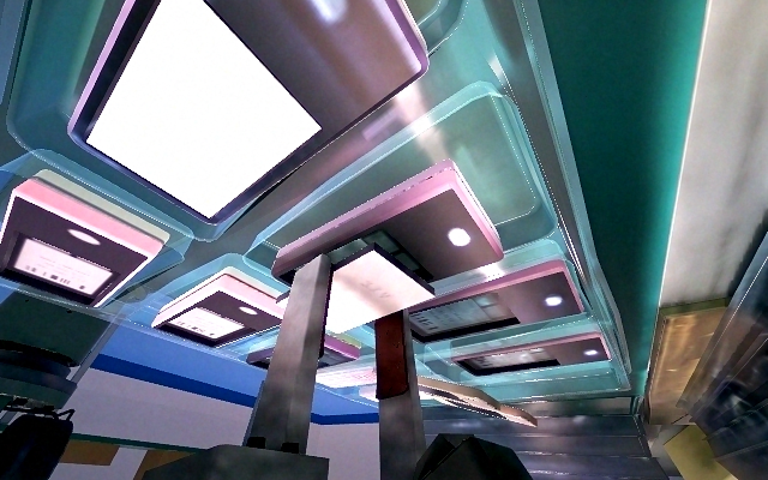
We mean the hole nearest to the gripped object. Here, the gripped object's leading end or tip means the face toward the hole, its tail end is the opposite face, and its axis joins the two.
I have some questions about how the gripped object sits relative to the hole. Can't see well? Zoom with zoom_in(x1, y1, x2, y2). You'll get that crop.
zoom_in(210, 150, 470, 410)
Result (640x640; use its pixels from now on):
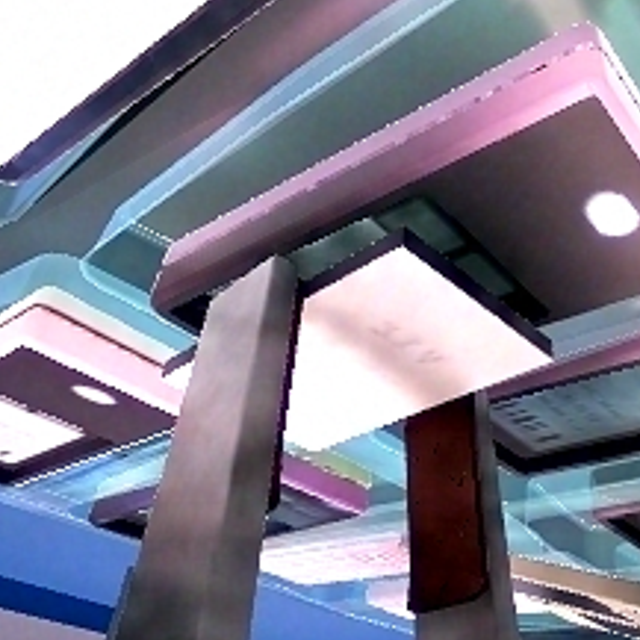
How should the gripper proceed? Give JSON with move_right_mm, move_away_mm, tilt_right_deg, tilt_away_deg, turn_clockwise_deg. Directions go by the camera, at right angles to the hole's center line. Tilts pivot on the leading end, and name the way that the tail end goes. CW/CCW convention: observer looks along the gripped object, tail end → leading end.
{"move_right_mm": -0.4, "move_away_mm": 0.3, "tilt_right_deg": 0, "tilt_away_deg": 2, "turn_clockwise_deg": 5}
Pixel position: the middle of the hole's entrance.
[354, 312]
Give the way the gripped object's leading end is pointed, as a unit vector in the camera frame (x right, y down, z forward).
[0.05, -0.73, 0.68]
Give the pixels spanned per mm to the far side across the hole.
2.6
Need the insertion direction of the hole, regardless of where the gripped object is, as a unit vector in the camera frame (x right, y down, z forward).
[0.06, -0.75, 0.66]
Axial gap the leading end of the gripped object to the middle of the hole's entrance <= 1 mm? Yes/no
No
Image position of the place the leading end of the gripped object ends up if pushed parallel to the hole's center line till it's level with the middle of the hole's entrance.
[356, 312]
